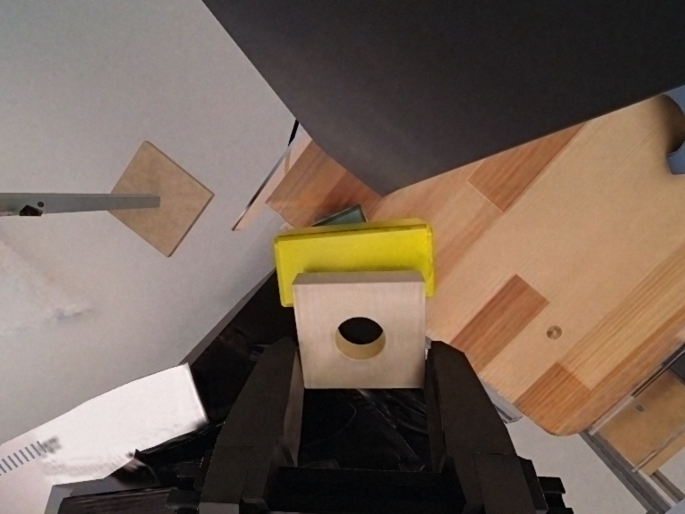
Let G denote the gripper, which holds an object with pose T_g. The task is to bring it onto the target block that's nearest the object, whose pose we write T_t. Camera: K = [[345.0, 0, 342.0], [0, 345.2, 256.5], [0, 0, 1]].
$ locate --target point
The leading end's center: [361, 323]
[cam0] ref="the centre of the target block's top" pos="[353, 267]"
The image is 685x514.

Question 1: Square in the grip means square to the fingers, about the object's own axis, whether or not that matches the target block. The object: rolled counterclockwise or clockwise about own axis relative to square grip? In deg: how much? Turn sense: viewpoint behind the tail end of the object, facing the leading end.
counterclockwise, 1°
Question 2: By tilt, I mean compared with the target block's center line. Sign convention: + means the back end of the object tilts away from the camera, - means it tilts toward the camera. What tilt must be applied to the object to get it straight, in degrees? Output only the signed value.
-9
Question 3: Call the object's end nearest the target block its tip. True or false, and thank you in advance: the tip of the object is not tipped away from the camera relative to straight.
True
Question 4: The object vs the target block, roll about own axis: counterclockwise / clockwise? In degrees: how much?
clockwise, 2°
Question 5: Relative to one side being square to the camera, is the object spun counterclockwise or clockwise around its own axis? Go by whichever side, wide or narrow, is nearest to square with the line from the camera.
counterclockwise
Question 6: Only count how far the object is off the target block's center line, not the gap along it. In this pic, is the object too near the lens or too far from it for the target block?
Too far
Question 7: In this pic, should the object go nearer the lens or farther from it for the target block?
Nearer
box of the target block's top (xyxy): [271, 223, 435, 308]
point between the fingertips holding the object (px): [362, 359]
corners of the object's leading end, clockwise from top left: [296, 272], [422, 268], [421, 370], [308, 371]
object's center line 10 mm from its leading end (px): [360, 338]
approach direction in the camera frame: [0.06, -0.18, 0.98]
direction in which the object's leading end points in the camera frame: [0.07, -0.34, 0.94]
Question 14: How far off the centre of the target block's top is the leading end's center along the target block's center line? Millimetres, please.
Hard to tell from nearly end-on: roughly 0 to 14 mm. A look from the side would settle it.
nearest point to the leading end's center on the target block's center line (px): [353, 270]
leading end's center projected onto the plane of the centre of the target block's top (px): [361, 317]
